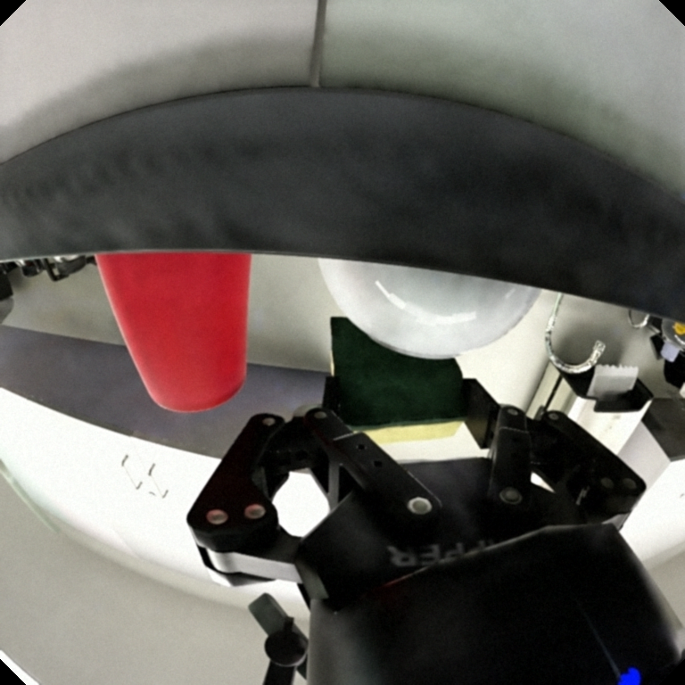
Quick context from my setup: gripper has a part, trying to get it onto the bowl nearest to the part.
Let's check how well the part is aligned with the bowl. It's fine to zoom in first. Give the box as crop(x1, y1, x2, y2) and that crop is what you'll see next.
crop(250, 240, 510, 500)
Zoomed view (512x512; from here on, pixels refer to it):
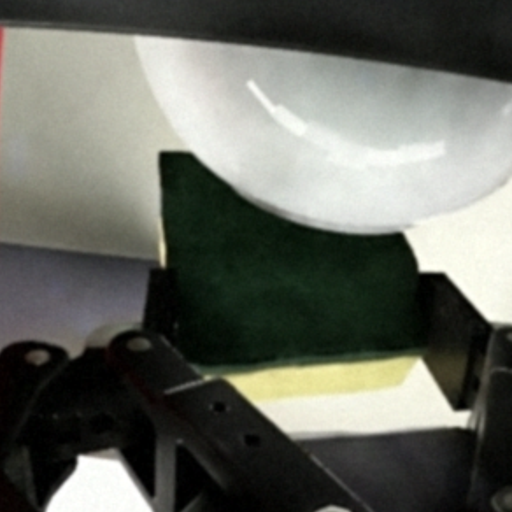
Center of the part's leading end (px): [290, 236]
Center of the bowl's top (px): [330, 172]
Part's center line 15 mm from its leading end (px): [282, 269]
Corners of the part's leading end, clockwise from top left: [157, 147], [371, 146], [448, 345], [171, 365]
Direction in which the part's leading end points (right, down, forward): [0.04, -0.70, -0.71]
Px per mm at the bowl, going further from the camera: 1.5
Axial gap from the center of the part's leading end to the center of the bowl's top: 19 mm
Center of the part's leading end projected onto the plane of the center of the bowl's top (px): [301, 177]
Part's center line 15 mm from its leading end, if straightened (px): [282, 279]
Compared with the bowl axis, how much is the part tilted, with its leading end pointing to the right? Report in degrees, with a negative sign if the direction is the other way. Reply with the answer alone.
2.8
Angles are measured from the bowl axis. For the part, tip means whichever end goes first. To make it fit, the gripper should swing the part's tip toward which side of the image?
Left
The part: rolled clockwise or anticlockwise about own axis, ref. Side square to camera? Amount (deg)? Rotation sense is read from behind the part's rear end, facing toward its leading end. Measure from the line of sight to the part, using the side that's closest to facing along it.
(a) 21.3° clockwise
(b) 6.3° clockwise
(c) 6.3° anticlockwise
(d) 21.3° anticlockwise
a
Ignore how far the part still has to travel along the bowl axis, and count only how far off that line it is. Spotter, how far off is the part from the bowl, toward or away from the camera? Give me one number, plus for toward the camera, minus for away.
+7 mm
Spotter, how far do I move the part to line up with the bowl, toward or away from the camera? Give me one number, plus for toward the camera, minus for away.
-7 mm
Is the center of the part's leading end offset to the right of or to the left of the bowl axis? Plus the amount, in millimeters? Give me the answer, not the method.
8 mm left
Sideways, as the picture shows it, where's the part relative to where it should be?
Too far left
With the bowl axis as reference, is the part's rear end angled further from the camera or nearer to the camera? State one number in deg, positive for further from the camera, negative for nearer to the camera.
16.0
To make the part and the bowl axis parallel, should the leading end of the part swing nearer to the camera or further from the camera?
Further
